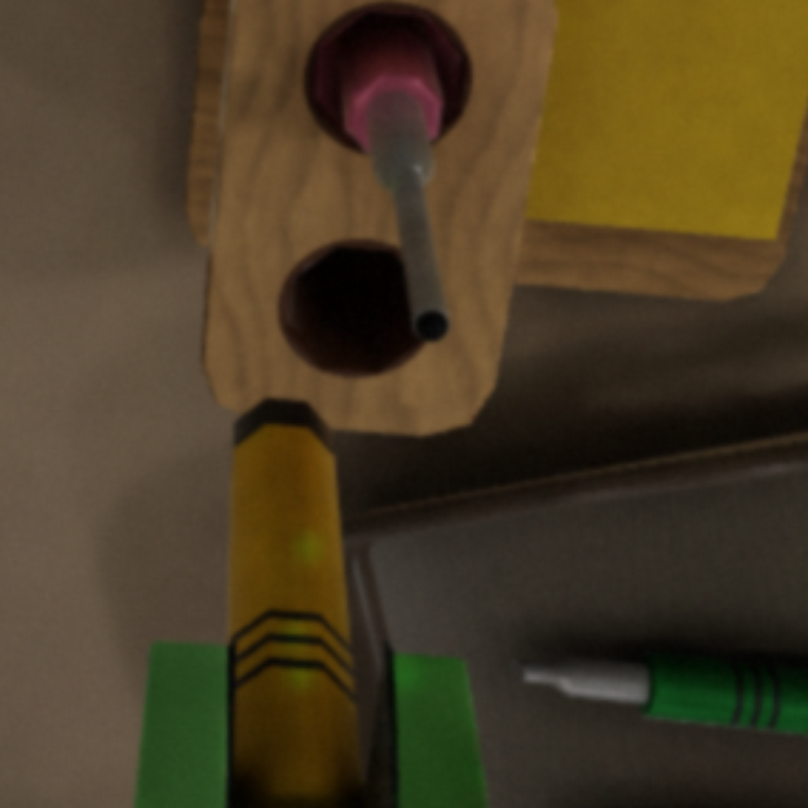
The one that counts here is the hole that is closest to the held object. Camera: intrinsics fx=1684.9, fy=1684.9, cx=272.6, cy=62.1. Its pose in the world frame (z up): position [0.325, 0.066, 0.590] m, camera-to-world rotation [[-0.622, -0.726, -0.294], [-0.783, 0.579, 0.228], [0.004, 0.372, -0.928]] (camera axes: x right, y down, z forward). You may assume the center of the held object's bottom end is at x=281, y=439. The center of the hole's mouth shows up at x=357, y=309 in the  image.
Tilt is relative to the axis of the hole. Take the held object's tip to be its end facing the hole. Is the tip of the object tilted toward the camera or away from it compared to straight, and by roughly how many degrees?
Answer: Away from the camera, 5°

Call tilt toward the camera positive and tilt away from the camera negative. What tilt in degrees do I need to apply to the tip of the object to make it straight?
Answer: +5°

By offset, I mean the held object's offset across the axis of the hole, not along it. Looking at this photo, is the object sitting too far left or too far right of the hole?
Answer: It's sitting too far left.

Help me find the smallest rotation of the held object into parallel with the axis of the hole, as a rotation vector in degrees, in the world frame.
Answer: [-3, -4, 0]

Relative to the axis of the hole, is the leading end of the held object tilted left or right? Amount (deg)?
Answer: Left, 1°

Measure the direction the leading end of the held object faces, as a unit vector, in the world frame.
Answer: [-0.06, 0.06, -1.00]

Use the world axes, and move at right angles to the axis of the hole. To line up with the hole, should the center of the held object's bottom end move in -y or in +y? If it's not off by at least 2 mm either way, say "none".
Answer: -y

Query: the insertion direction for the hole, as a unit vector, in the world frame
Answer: [0.00, 0.00, -1.00]

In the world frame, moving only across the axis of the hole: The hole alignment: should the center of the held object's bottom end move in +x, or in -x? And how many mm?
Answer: -x, 7.1 mm
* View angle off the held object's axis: 30°
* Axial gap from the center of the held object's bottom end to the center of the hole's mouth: 33.4 mm
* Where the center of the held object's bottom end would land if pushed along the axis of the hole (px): x=279, y=312
